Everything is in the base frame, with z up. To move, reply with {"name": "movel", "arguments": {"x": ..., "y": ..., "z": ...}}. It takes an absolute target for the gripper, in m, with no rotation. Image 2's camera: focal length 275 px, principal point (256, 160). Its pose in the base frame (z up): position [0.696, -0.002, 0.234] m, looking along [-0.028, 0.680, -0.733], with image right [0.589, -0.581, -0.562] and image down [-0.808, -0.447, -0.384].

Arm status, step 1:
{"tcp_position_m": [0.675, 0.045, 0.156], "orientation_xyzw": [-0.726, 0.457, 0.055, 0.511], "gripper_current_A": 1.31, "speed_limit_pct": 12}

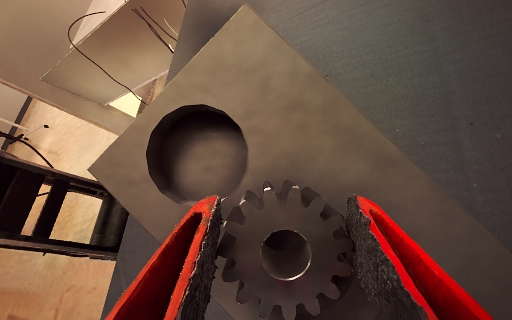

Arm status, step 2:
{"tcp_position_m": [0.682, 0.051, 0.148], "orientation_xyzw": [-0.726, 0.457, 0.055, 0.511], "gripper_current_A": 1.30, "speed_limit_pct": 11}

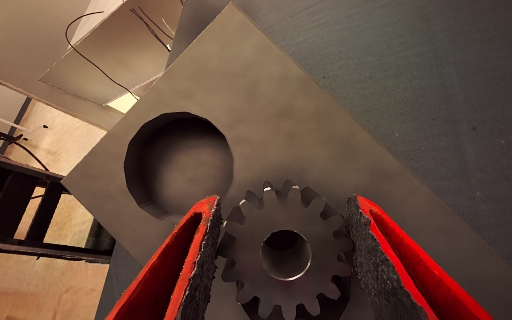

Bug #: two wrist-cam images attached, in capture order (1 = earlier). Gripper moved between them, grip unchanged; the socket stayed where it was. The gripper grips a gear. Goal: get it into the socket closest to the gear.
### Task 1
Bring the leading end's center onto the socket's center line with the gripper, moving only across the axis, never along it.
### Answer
{"name": "movel", "arguments": {"x": 0.668, "y": 0.038, "z": 0.137}}
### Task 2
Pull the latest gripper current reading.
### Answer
1.30 A
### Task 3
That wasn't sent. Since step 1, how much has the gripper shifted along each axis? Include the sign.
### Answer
[0.007, 0.006, -0.008]
